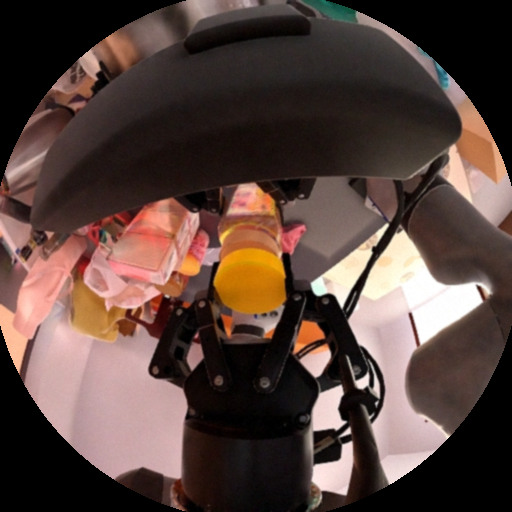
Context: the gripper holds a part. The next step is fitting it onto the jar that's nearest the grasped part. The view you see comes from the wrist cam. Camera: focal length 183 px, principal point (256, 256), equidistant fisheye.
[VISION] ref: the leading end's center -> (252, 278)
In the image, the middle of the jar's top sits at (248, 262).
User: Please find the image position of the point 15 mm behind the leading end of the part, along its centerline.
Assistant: (250, 291)
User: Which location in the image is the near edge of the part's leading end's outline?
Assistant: (256, 248)
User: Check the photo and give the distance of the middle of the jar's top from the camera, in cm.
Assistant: 16.3 cm
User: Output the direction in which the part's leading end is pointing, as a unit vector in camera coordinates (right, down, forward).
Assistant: [0.06, -0.57, 0.82]
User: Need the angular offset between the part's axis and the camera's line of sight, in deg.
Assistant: 42°
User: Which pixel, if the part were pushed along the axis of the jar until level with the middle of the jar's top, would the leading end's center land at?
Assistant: (254, 262)
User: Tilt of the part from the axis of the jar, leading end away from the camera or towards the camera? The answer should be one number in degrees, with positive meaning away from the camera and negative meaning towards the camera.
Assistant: 13
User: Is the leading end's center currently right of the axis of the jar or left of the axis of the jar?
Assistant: right
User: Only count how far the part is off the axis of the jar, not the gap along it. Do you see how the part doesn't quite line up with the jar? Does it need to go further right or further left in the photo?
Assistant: It needs to go further left.
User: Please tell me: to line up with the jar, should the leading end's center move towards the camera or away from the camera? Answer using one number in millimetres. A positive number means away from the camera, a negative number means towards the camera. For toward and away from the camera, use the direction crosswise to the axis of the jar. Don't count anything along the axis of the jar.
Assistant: 0.9
